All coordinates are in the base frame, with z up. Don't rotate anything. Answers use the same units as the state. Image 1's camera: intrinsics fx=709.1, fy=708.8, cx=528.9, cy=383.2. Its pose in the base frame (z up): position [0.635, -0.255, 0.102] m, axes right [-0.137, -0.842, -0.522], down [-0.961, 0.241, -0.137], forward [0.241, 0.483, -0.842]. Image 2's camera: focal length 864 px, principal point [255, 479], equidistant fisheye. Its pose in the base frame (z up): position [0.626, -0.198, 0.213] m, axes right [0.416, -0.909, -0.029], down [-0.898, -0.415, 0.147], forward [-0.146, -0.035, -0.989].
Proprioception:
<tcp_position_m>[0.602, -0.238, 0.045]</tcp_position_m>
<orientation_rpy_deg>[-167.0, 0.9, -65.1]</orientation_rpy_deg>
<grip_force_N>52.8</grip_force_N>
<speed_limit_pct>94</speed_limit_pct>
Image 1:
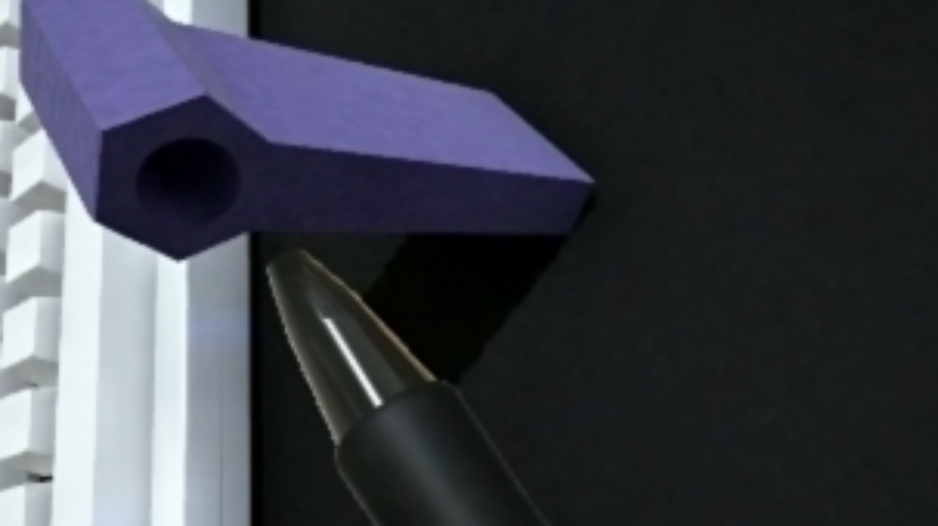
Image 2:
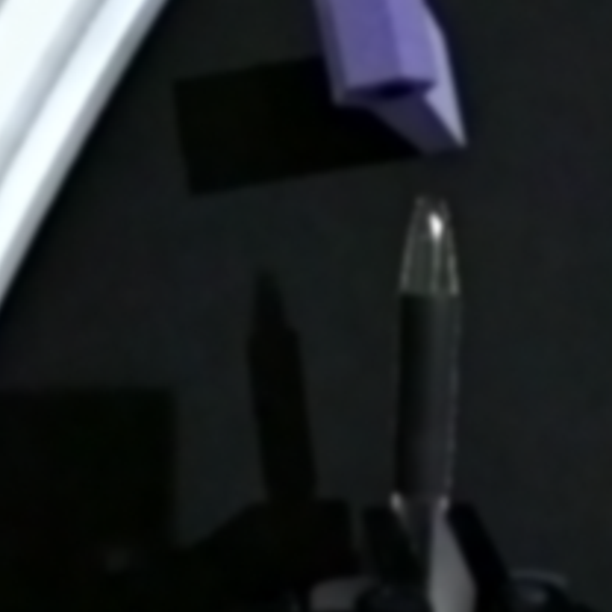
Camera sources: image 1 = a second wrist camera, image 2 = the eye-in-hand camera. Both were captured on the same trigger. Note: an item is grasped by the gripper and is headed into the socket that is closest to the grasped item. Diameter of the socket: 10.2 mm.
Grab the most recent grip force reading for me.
52.8 N
